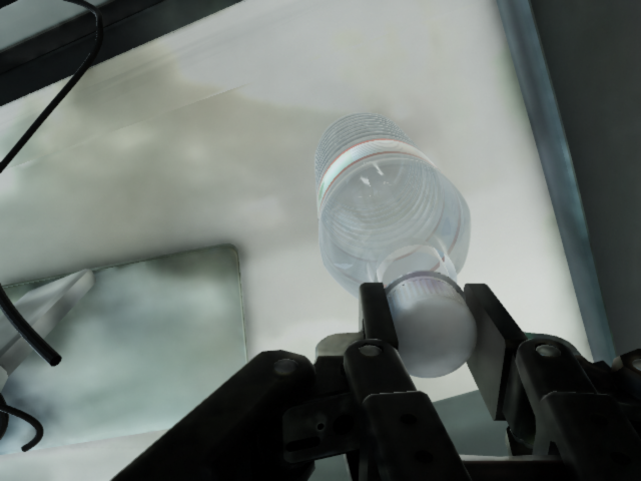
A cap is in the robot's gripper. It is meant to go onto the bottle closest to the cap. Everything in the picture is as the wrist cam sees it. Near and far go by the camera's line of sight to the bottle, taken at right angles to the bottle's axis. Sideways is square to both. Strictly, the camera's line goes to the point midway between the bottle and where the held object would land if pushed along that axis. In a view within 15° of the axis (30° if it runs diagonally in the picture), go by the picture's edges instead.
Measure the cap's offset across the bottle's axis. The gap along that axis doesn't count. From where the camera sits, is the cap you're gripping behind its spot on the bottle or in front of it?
Behind
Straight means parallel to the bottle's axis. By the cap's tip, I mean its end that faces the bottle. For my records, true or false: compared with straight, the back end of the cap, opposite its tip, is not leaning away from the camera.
True
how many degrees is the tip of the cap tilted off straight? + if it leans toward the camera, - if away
-2°
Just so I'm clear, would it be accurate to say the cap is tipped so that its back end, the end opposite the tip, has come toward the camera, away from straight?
Yes
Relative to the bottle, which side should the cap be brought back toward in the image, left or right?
Right
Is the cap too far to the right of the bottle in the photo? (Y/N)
N
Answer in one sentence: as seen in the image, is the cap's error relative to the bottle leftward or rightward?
Its error is leftward.
